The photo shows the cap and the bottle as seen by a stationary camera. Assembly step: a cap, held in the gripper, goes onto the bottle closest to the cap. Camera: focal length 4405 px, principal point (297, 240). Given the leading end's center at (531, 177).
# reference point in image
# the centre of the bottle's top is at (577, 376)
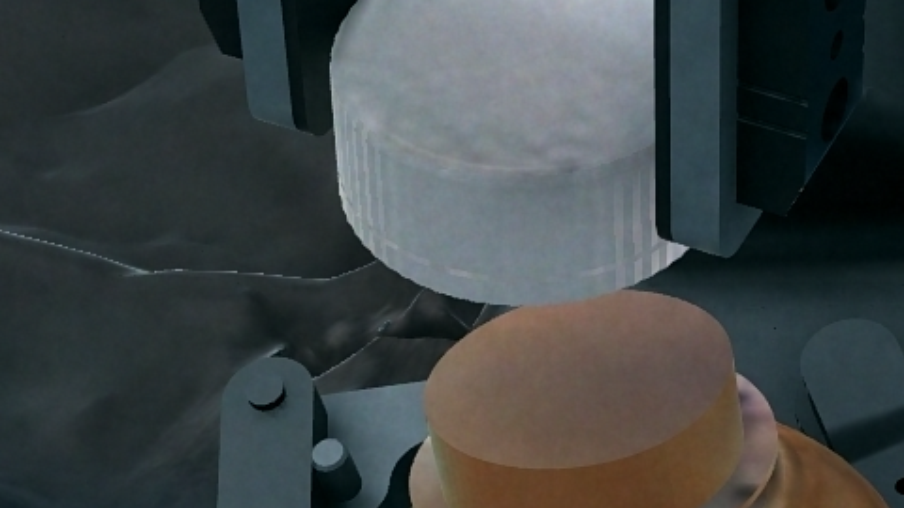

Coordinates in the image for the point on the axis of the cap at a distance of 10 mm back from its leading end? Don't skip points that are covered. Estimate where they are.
(528, 100)
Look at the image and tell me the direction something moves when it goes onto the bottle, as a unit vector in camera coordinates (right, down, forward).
[0.19, 0.83, 0.52]
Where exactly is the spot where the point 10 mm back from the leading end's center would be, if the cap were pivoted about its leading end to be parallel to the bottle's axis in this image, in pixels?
(515, 92)
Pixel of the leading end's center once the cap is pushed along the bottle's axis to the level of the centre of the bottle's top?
(568, 365)
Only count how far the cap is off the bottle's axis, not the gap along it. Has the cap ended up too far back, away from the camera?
Yes
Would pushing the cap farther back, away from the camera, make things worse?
Yes
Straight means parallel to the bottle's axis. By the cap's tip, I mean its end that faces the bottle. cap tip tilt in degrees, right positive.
-6
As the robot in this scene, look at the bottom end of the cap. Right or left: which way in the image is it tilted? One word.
left
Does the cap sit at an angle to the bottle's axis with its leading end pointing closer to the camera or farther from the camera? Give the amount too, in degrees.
11° farther
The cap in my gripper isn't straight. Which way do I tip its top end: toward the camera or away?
Away from the camera.
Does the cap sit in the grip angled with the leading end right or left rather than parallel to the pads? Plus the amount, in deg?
0°
